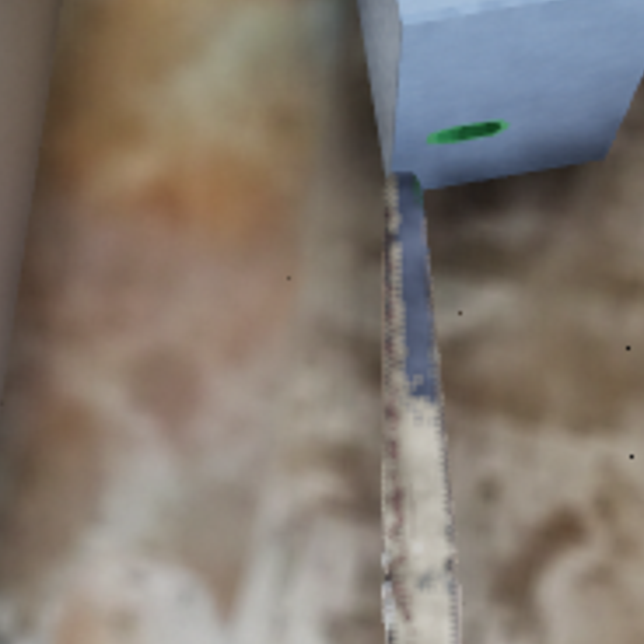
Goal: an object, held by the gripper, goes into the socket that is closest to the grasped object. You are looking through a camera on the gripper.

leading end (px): [402, 174]
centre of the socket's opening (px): [468, 132]
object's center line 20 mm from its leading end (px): [410, 348]
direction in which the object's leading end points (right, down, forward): [-0.02, -0.94, 0.34]
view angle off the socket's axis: 71°
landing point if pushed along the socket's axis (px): [398, 151]
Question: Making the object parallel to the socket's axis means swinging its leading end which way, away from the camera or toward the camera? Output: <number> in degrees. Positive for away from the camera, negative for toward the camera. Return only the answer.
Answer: -21
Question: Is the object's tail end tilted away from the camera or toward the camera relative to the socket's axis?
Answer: toward
